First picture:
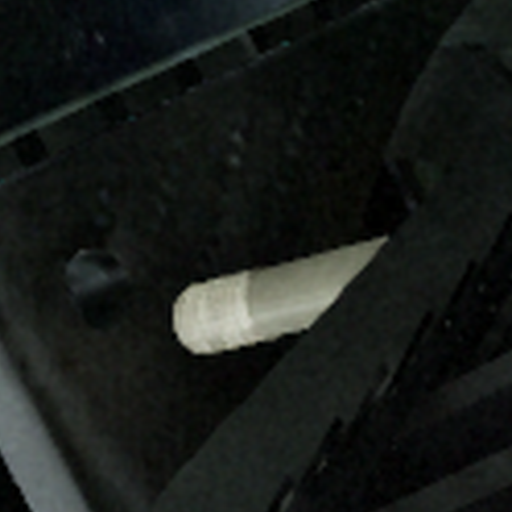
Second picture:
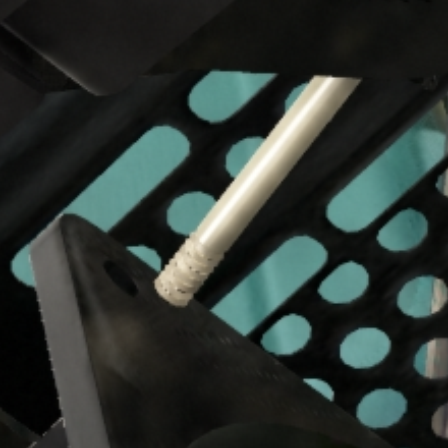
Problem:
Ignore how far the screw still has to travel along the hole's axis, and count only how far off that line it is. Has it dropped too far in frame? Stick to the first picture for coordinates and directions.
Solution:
Yes
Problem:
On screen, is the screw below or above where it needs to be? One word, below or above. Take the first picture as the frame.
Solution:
below
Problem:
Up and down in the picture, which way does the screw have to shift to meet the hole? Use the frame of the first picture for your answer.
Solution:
Up
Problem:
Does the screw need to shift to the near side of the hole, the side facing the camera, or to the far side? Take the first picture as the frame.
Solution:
near
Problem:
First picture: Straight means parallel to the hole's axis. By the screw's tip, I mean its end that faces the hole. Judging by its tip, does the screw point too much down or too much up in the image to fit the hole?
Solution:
up
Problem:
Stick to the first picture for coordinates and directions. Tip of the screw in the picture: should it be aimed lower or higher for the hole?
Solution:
lower
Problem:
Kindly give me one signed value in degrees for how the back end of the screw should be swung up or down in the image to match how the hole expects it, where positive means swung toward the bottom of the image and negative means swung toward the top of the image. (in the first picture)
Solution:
-6°
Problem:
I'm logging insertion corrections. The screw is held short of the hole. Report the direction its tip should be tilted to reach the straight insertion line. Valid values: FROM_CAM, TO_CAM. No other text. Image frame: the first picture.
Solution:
TO_CAM
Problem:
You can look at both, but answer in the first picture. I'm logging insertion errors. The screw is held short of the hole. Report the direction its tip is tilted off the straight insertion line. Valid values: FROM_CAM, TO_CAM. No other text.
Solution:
FROM_CAM
